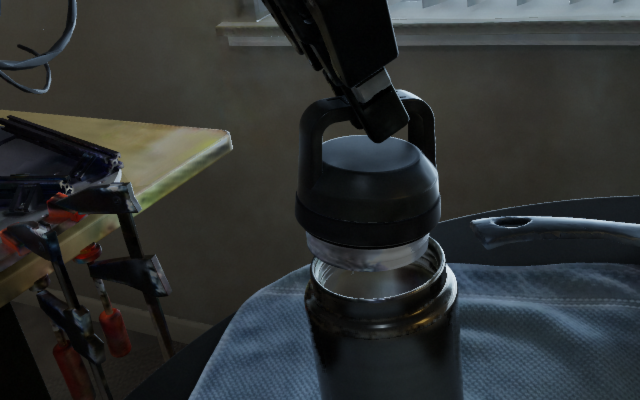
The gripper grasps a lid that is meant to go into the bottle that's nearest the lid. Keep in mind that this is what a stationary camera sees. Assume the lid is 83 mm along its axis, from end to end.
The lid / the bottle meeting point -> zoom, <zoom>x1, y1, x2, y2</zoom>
<zoom>240, 130, 510, 400</zoom>
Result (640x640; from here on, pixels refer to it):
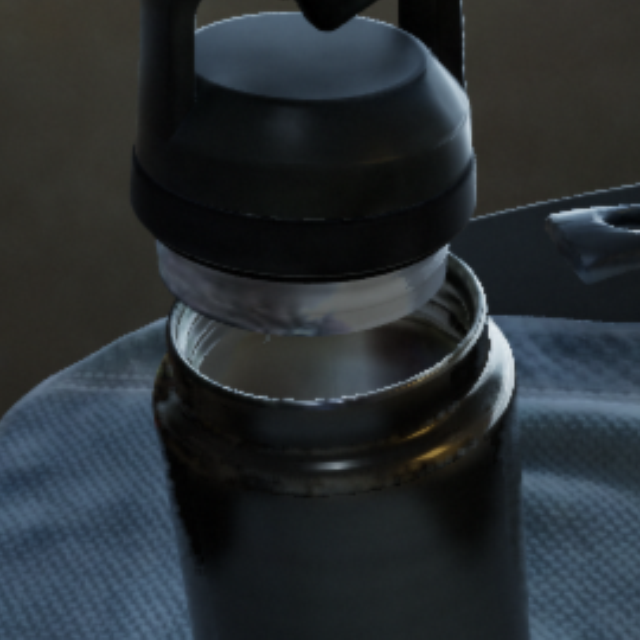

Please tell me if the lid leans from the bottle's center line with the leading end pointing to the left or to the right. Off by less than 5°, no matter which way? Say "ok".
Left

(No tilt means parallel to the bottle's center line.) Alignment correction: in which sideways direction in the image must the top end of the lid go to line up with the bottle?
Left

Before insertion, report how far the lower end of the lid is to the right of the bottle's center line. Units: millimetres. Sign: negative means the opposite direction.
-4

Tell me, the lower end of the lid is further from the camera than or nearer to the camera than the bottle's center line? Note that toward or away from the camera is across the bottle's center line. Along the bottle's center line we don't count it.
Further

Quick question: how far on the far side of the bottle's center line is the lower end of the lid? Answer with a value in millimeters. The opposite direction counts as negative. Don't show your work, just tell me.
12

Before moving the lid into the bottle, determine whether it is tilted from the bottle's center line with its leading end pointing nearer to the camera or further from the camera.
Nearer

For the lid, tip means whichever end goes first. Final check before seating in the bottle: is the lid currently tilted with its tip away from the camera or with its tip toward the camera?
It is tilted with its tip 2° toward the camera.

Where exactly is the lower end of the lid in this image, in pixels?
(301, 261)

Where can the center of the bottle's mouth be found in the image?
(323, 307)

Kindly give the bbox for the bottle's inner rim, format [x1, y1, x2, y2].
[173, 229, 476, 399]

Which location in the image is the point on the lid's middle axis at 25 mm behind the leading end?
(302, 165)

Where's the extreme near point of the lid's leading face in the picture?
(310, 336)

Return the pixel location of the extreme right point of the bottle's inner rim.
(477, 290)

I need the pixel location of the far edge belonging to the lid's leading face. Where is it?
(293, 197)

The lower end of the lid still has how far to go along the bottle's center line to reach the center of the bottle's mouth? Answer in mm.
6 mm

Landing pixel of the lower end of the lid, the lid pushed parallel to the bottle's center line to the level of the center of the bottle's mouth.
(304, 283)

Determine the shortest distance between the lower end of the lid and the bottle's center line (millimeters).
12
